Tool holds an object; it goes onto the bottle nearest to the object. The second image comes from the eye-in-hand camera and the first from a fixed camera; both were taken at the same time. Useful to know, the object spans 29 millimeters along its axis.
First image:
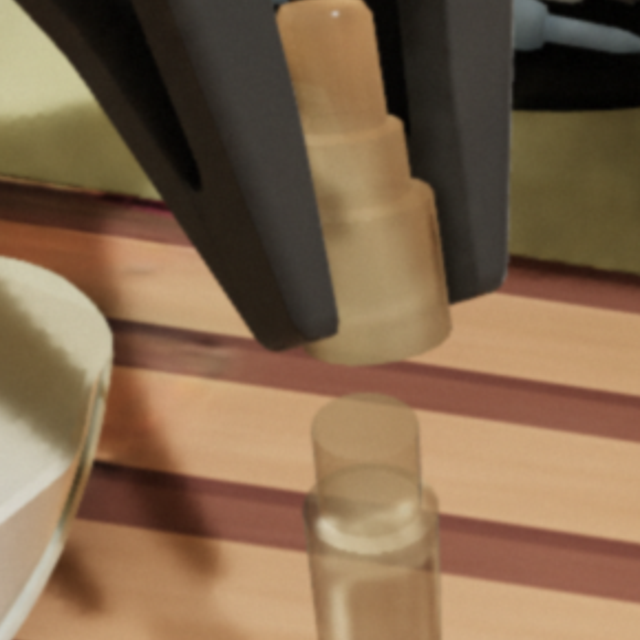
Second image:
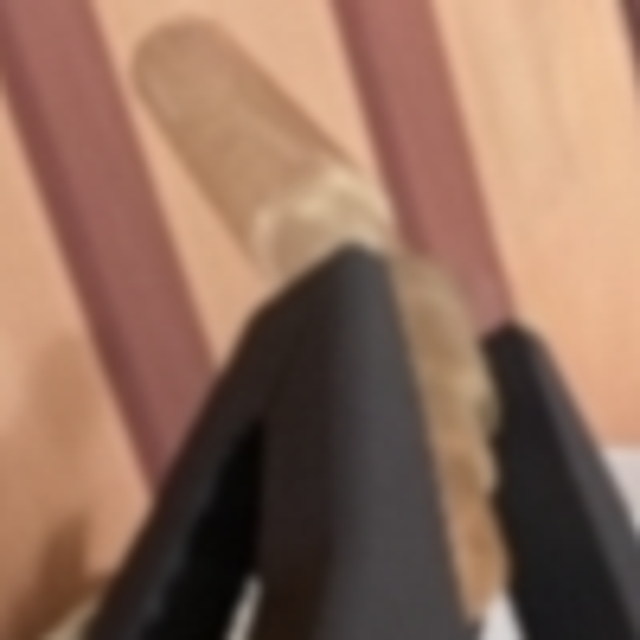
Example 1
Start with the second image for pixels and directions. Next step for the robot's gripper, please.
Swing the object's tail end 9 degrees right and 13 degrees up in the image, pivoting on its leading end. Shift the object 0.15 cm right and 0.10 cm down in the image. Then push it straight on.
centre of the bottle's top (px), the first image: [365, 425]
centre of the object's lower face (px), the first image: [377, 335]
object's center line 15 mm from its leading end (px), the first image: [350, 174]
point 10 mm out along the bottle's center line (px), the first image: [360, 341]
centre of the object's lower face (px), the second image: [380, 321]
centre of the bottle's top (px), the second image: [359, 282]
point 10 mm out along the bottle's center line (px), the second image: [397, 329]
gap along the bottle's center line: 1.01 cm
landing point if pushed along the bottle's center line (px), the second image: [343, 274]
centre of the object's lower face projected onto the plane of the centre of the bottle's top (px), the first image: [381, 420]

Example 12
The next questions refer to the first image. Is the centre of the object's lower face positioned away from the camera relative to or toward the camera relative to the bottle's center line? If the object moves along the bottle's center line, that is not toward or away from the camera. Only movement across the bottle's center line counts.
away
